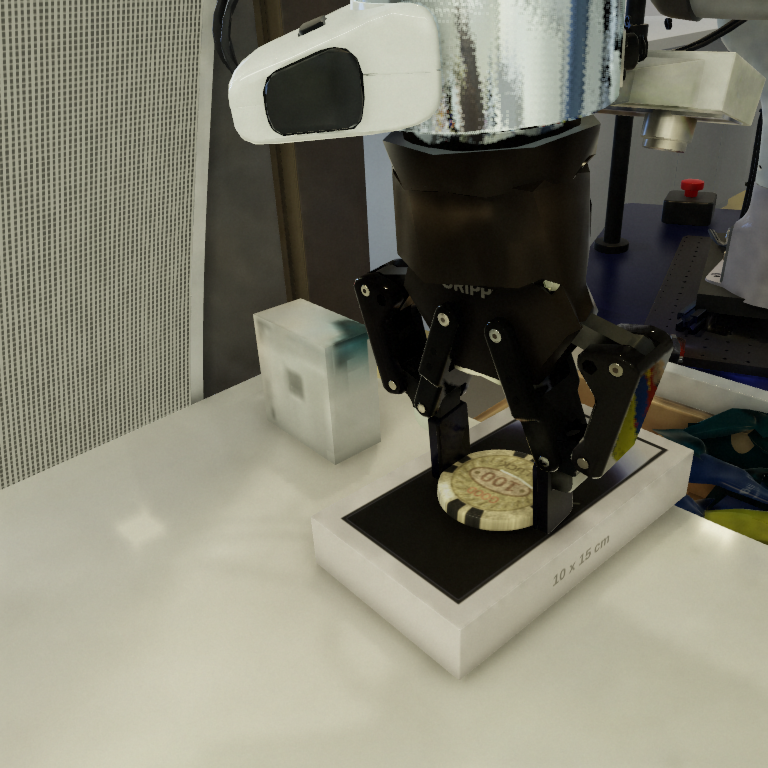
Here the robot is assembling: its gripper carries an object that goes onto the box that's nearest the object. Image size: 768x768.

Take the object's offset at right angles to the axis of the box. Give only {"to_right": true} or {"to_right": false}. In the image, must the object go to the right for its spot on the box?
{"to_right": true}

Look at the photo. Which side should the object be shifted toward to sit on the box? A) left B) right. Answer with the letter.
B

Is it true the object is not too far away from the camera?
Yes
